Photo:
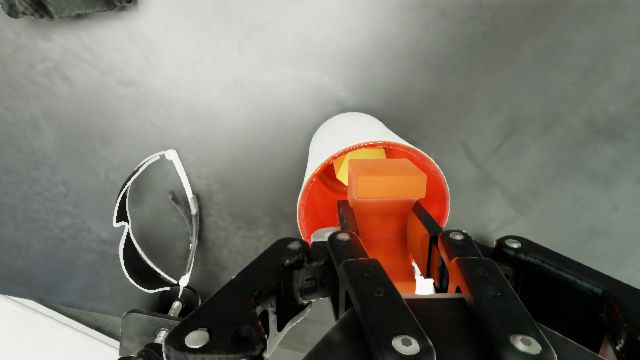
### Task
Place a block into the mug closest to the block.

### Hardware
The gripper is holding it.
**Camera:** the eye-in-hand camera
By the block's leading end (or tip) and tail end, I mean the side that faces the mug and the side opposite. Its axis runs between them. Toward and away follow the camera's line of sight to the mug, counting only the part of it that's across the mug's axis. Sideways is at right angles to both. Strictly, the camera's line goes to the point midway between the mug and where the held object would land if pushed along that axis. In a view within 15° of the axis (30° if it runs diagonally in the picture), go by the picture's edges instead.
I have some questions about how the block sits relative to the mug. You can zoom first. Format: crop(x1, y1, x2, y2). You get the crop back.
crop(210, 60, 510, 360)
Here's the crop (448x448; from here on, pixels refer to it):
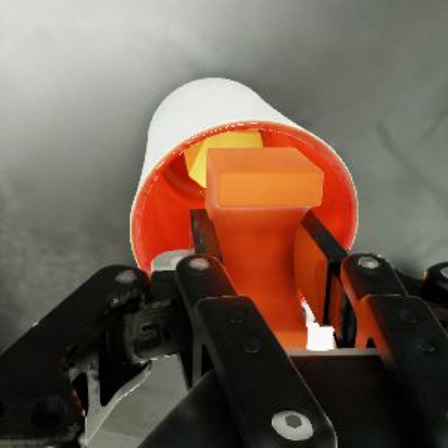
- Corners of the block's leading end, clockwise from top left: (206, 146), (295, 146), (283, 308), (201, 310)
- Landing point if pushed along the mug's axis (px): (236, 206)
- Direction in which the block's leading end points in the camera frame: [-0.03, -0.29, 0.96]
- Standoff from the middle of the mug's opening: 20.1 mm
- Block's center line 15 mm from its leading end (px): (255, 250)
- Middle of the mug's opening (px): (245, 231)

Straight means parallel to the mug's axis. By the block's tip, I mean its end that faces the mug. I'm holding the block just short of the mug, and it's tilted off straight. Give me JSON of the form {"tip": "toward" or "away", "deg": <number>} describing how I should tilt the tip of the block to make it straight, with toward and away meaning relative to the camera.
{"tip": "toward", "deg": 6}

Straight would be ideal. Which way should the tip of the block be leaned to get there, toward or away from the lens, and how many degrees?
Toward the lens, 6°
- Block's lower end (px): (246, 232)

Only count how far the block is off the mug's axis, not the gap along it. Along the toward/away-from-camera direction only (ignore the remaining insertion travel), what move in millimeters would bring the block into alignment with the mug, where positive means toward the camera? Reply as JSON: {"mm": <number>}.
{"mm": -11.6}
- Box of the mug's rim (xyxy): [139, 129, 350, 316]
